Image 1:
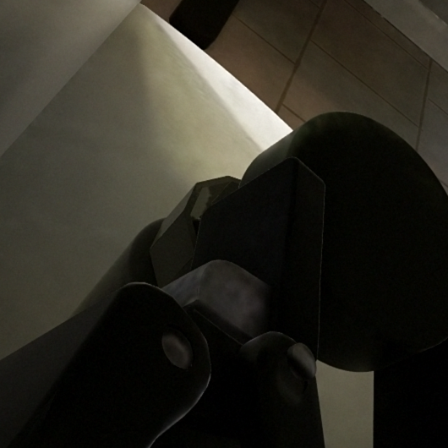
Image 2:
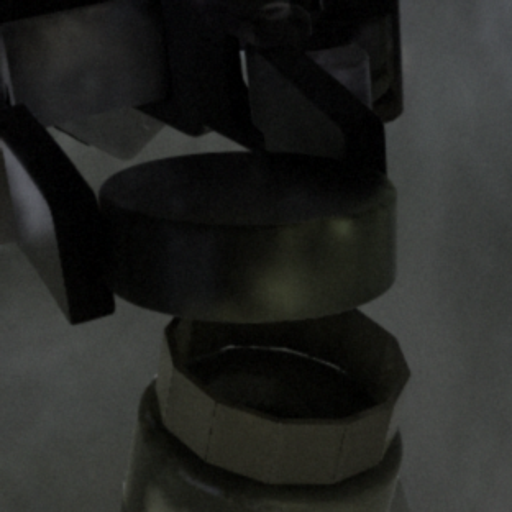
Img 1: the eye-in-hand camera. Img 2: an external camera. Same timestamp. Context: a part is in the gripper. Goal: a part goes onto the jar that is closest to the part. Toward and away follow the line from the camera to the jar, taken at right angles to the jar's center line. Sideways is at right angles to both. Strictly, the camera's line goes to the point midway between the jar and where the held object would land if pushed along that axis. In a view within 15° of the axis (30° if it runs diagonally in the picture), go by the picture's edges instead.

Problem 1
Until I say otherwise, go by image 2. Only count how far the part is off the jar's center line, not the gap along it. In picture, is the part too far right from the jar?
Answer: No
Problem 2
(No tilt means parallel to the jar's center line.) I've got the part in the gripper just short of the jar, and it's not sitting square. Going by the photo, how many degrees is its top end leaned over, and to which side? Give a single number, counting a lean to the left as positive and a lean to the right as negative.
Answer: 11.4°
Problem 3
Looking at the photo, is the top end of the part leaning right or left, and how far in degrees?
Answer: Left, 11.4°
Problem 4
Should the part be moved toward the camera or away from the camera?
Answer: toward the camera
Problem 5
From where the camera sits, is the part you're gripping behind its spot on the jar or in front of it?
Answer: Behind
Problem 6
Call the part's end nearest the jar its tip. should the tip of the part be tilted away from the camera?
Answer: yes
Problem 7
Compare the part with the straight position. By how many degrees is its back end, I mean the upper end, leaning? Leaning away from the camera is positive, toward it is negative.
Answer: +12.2°
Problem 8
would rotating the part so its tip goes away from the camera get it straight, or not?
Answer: yes
